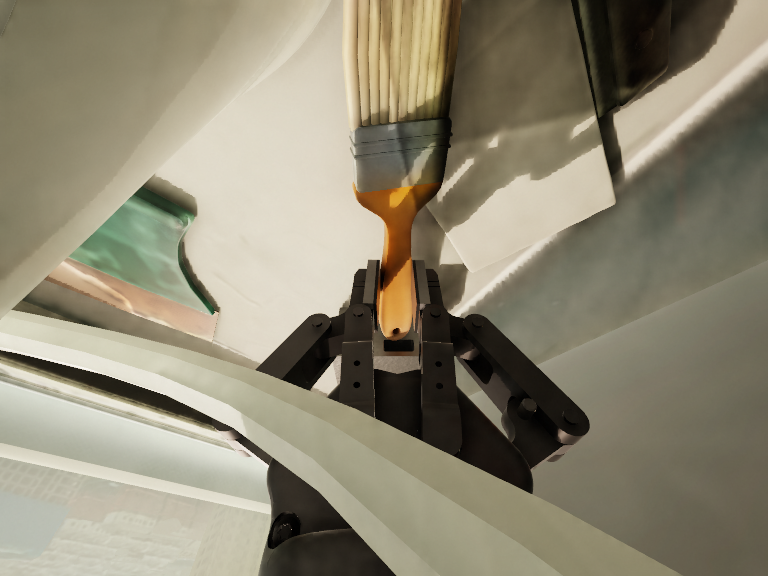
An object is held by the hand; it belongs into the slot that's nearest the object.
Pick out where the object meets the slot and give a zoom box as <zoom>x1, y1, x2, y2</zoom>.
<zoom>350, 260, 480, 390</zoom>
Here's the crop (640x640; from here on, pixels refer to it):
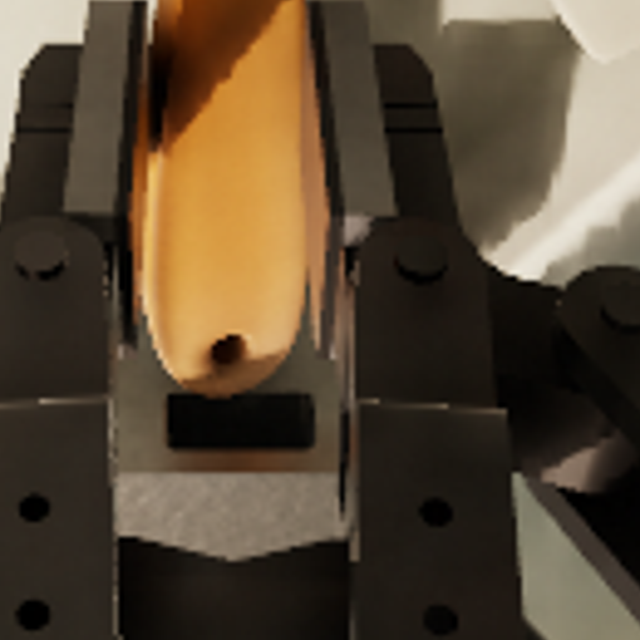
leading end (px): [223, 375]
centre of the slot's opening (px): [238, 421]
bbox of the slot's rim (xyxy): [161, 391, 317, 451]
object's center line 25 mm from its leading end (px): [223, 262]
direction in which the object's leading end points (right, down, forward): [0.02, 0.72, 0.69]
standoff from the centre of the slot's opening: 1 mm
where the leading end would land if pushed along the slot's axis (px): [223, 380]
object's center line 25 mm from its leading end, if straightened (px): [223, 255]
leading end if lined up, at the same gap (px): [238, 415]

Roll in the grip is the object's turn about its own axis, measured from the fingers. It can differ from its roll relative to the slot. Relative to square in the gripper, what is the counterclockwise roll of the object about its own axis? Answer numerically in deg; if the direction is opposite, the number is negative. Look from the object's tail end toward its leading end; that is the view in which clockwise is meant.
14

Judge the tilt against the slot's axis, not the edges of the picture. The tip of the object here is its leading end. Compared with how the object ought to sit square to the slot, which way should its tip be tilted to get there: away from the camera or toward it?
Toward it

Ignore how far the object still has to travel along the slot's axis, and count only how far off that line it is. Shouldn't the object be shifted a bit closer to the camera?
Yes

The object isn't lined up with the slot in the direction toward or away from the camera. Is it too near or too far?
Too far

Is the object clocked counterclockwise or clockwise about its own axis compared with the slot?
counterclockwise

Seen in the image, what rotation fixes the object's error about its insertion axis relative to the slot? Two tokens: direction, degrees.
clockwise 14
